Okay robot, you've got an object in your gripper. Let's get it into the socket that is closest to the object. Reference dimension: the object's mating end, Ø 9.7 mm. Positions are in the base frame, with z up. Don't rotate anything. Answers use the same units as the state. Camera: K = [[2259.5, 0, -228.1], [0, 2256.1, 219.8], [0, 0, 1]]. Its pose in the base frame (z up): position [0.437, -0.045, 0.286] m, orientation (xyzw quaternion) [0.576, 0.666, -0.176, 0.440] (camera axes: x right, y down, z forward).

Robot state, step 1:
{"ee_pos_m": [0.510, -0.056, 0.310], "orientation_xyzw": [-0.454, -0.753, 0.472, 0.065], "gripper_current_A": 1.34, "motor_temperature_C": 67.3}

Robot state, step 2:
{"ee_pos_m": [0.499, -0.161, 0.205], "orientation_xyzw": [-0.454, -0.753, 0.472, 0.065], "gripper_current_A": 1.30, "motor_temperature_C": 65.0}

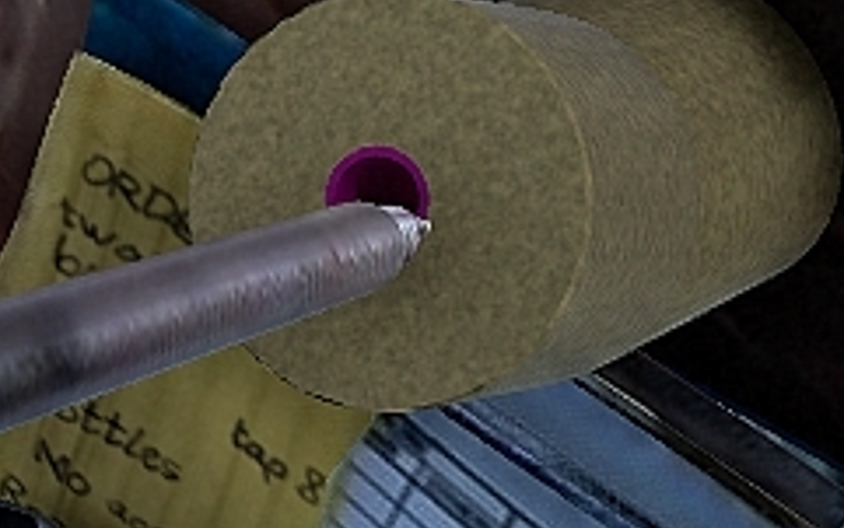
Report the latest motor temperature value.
65.0 C
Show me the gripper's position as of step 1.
[0.510, -0.056, 0.310]
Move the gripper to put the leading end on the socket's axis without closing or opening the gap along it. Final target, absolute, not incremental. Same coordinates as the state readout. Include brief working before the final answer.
Now at [0.499, -0.161, 0.205]
Move by [-0.001, -0.008, 0.001]
x: 0.499 - 0.001 = 0.498
y: -0.161 - 0.008 = -0.169
z: 0.205 + 0.001 = 0.206
Answer: [0.498, -0.169, 0.206]
